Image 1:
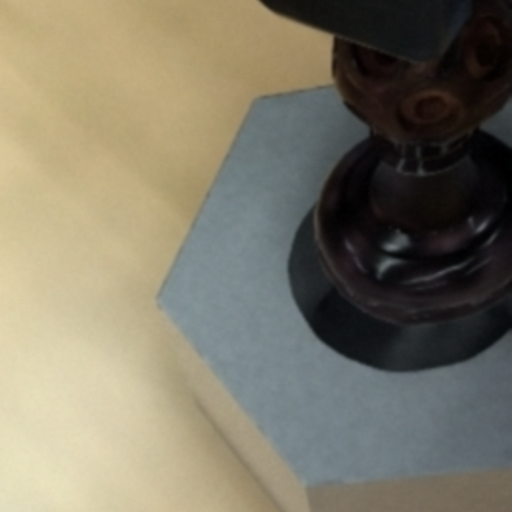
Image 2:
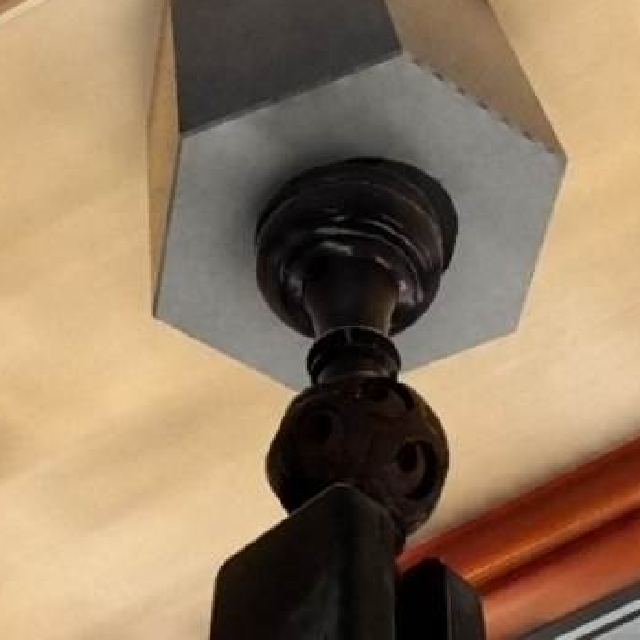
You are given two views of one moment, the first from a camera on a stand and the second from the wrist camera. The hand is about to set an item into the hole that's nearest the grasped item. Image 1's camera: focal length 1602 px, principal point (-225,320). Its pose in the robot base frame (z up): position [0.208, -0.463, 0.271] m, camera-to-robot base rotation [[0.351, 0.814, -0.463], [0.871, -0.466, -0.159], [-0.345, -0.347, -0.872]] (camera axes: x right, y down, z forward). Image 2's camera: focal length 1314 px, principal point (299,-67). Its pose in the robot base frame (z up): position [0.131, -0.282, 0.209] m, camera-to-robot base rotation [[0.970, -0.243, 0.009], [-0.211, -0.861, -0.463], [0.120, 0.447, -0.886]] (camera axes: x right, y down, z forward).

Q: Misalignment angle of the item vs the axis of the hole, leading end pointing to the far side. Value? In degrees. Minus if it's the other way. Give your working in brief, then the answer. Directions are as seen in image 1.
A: If it were straight, the item would be seen about 23° from end-on
It's seen about 30° from end-on
Its rear end leans 30 - 23 = 7° to the far side, so its leading end points to the near side
Final answer: -7
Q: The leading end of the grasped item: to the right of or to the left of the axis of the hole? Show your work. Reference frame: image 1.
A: Leading end at (425,239), hole at (408,264)
Gap along the axis ≈ 1.9 mm
Pushed straight in, it lands at (425,244)
Its miss has a component of 17.1 px right
Scale that way ≈ 7.8 px/mm
Offset = 17.1 / 7.8 = 2.2 mm
Final answer: Right
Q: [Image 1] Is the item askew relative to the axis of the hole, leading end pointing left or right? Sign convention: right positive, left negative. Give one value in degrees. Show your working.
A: Leading end at (425,239)
30 mm back along its center line: (420,114)
If it were straight, that would be at (428,142)
The difference has a component of 7.7 px left
At about 8.9 px/mm, that's 7.7 / 8.9 = 0.9 mm
Its rear end leans asin(0.9 / 30) = 2° that way, so its leading end points right
Final answer: 2
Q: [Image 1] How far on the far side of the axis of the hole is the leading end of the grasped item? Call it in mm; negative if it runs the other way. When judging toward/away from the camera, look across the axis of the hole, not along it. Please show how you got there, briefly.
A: Image 1: leading end at (425,239), hole at (408,264)
Image 2: leading end at (347,235), hole at (358,241)
Let g be the gap along the axis, d the offset away from image 1's camera, and s the offset to the right in image 1
s ≈ 2.2 mm
In image 1 it looks 3.4 mm out along the axis: 0.38 g + 0.93 d - 0.01 s = 3.4
In image 2 it looks -1.3 mm out along the axis: 0.66 g - 0.38 d - 0.65 s = -1.3
Solving: g = 1.9 mm, d = 2.9 mm
Final answer: 2.9
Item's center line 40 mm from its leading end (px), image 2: (354,442)
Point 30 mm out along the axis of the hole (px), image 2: (394,388)
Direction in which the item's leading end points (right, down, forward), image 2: [0.01, -0.44, 0.90]
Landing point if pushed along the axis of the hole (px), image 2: (345,227)
